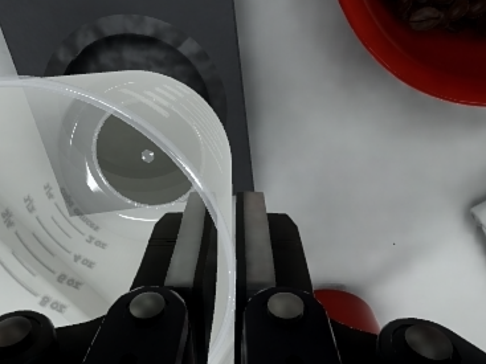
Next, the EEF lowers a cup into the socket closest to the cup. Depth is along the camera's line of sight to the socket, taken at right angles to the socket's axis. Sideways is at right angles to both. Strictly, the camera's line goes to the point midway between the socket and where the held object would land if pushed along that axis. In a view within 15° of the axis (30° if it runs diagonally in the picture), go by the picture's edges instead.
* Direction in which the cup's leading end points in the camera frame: [0.12, -0.36, 0.93]
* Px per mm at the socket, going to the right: 2.1
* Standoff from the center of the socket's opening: 41.6 mm
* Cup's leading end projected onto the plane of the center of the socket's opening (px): (158, 119)
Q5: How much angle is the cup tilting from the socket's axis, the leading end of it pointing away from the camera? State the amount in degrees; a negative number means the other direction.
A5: 4.2
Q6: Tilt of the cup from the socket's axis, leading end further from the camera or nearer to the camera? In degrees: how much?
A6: Further, 4.2°
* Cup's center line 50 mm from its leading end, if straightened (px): (128, 227)
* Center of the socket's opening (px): (135, 112)
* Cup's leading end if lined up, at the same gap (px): (119, 147)
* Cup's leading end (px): (148, 155)
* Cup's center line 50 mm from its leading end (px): (103, 206)
